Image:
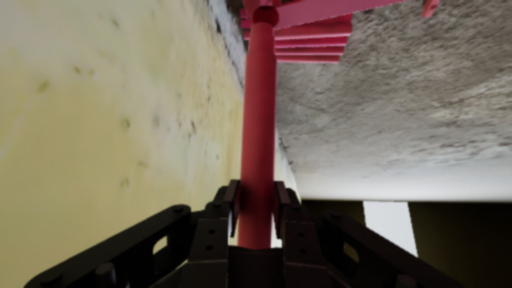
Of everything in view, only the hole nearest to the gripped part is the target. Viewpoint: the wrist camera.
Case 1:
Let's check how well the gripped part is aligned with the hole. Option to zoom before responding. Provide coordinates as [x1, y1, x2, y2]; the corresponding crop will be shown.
[170, 0, 330, 160]
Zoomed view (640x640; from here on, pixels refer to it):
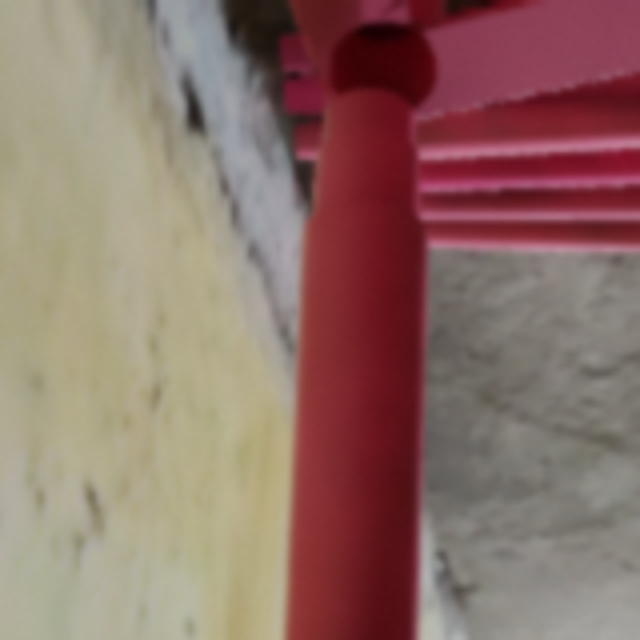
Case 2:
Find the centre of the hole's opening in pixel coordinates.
(383, 72)
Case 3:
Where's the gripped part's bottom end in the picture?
(369, 119)
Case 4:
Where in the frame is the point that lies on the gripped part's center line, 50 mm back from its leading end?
(360, 361)
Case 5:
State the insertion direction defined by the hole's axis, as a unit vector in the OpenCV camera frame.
[0.04, -0.94, 0.34]
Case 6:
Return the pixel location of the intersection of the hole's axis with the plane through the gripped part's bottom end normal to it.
(382, 99)
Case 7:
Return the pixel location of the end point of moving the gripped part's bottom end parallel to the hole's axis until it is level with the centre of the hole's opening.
(370, 92)
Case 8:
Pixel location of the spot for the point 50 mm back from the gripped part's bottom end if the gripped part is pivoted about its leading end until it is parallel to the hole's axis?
(360, 330)
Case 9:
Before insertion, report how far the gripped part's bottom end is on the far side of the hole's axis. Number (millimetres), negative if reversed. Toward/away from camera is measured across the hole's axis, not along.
4.6
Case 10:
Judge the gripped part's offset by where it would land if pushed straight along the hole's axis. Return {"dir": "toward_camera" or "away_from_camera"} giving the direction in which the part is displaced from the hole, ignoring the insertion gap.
{"dir": "away_from_camera"}
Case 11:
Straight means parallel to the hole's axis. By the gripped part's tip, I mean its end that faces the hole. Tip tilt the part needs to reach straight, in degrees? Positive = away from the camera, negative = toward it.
+13°
